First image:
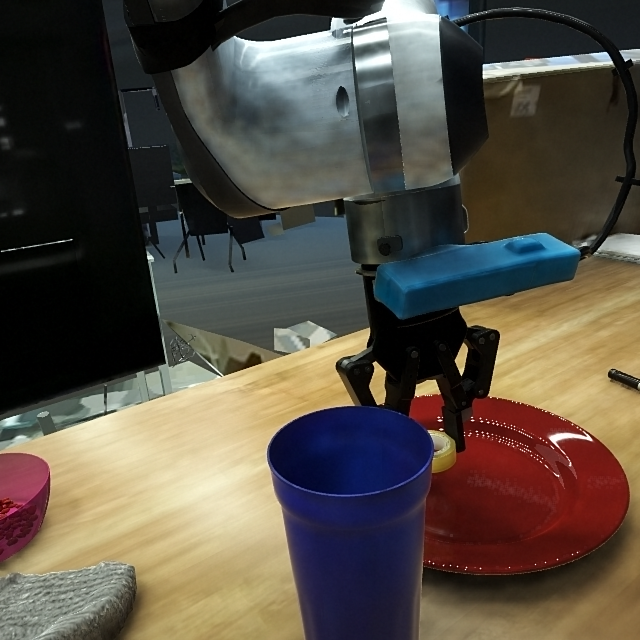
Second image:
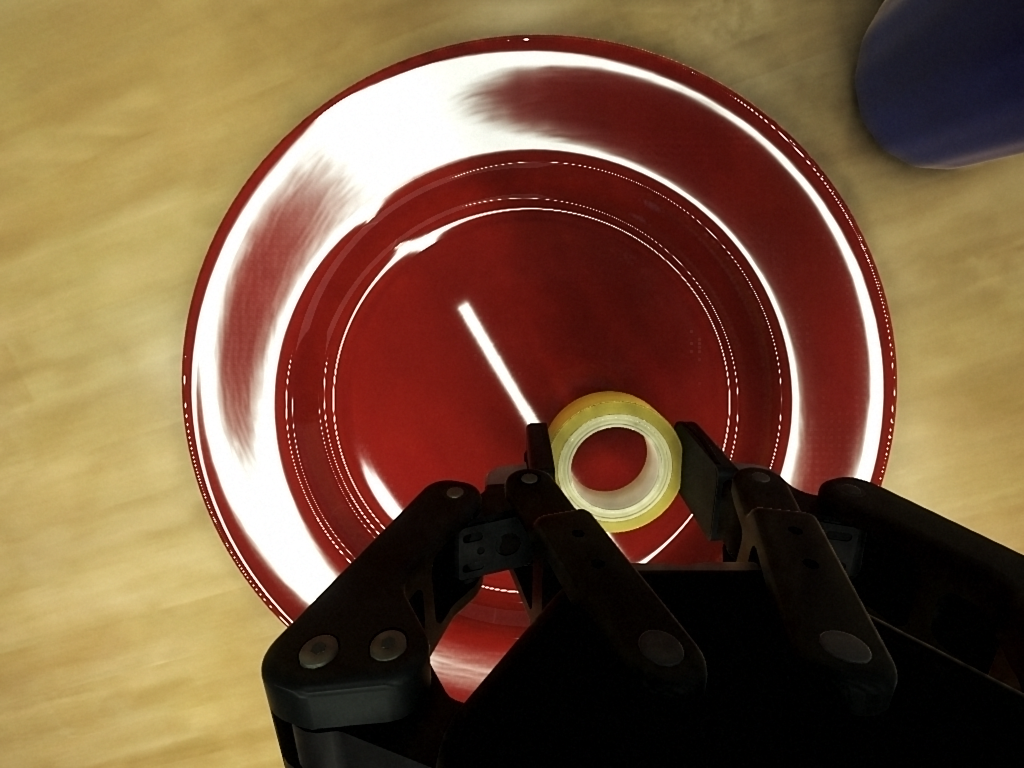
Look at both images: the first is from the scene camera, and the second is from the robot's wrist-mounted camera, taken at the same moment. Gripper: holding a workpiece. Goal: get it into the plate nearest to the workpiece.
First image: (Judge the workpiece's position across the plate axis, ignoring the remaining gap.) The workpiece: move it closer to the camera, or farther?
Farther
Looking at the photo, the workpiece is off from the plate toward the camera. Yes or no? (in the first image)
Yes
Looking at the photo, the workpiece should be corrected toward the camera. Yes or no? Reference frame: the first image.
No
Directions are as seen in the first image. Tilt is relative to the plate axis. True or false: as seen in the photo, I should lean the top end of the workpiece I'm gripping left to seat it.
False
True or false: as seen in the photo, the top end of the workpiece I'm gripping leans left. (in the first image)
True
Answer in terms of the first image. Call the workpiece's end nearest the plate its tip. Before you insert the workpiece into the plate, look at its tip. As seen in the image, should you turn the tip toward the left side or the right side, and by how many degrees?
The left side, 3.1 degrees
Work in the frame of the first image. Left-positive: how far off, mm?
27.2 mm
